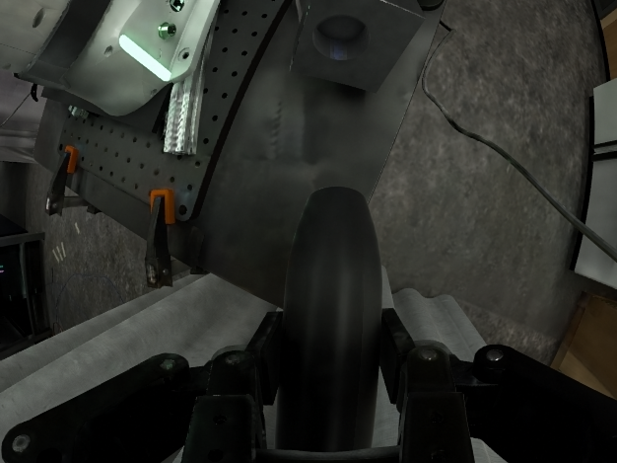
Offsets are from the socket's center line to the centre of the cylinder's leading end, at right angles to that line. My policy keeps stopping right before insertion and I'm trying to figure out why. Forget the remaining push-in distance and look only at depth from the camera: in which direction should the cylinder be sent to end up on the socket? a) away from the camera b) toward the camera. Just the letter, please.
a
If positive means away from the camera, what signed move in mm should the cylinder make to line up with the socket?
+7.3 mm
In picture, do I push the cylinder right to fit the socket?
Yes
